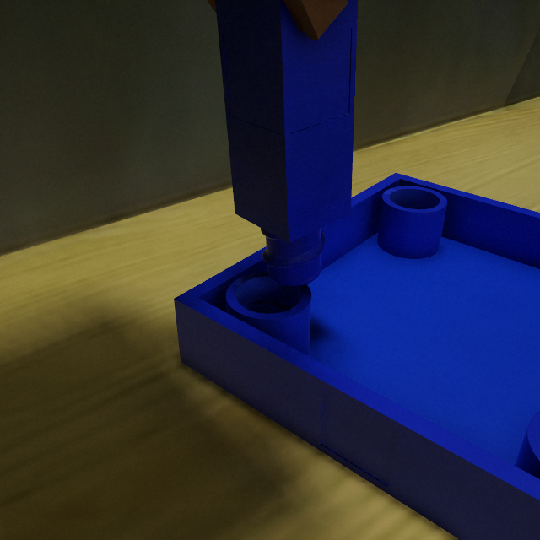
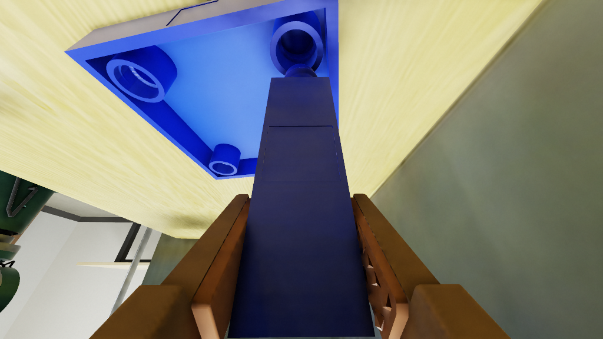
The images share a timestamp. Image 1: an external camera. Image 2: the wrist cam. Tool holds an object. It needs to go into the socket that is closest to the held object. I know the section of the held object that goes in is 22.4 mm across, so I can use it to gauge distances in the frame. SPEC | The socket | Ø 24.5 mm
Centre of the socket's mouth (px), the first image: (268, 294)
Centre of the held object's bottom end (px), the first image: (294, 271)
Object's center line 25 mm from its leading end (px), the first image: (292, 213)
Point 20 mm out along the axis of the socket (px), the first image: (268, 246)
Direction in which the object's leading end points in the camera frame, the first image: [0.05, 0.84, 0.55]
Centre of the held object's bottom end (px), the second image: (300, 79)
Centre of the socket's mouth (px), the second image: (296, 53)
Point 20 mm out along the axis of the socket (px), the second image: (295, 72)
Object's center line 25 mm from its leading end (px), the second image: (300, 102)
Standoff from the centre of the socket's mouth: 3 mm
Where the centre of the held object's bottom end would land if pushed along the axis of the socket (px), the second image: (300, 76)
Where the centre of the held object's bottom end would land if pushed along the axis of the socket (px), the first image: (294, 278)

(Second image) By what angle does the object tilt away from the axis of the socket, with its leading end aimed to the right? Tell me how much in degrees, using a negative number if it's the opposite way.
0

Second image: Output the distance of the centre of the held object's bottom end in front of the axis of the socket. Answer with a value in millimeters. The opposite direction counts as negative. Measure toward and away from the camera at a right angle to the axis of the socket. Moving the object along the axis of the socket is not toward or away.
-14

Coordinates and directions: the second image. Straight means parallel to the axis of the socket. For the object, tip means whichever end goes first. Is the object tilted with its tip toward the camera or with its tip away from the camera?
It's tilted 3° with its tip away from the camera.

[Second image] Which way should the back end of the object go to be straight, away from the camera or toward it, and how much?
Away from the camera, 3 degrees.

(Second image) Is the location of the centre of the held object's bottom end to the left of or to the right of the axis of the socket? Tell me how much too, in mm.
3 mm right

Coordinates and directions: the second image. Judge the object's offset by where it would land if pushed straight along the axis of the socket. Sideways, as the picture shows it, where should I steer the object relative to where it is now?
Further left

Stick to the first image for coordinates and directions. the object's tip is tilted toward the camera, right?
no

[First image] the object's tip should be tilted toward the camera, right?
yes
